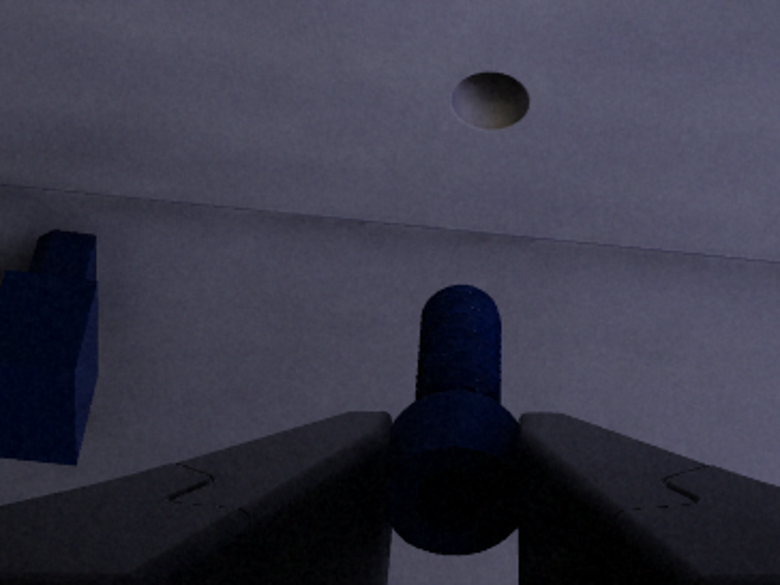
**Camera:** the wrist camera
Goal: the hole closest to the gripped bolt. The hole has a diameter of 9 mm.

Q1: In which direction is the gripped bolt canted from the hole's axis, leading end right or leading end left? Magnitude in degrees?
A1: 0°

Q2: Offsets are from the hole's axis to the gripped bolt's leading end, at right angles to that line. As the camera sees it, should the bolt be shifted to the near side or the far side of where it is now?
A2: the far side

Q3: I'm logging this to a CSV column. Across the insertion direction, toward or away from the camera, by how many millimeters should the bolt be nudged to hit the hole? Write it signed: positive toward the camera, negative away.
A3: -3

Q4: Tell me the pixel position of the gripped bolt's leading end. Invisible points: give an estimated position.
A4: (461, 317)

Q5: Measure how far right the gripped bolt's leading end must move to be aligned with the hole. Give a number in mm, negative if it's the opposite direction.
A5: +2

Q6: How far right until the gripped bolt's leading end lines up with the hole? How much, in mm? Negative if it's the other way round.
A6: +2

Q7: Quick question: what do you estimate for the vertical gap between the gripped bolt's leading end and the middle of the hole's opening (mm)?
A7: 36

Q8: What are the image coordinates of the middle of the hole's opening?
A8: (490, 102)

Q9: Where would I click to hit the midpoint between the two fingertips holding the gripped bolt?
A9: (469, 450)

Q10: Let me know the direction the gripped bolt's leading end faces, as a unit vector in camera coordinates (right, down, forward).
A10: [-0.02, -0.52, 0.86]

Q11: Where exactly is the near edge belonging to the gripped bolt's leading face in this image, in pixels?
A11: (462, 284)

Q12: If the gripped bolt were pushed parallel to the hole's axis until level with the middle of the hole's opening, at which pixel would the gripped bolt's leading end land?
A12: (471, 83)

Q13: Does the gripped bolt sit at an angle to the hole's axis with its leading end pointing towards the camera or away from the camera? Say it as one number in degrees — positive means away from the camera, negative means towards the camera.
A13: +15

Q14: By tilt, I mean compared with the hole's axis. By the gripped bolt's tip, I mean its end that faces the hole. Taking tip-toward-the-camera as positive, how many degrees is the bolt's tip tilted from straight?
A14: -15 degrees

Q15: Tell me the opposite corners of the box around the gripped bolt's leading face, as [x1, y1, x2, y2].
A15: [421, 284, 501, 350]

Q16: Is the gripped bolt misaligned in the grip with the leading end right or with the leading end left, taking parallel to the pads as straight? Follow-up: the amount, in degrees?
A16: 0°

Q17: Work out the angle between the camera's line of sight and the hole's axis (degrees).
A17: 42

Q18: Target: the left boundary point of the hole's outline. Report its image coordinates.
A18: (452, 100)

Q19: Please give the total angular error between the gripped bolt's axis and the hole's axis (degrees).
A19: 15
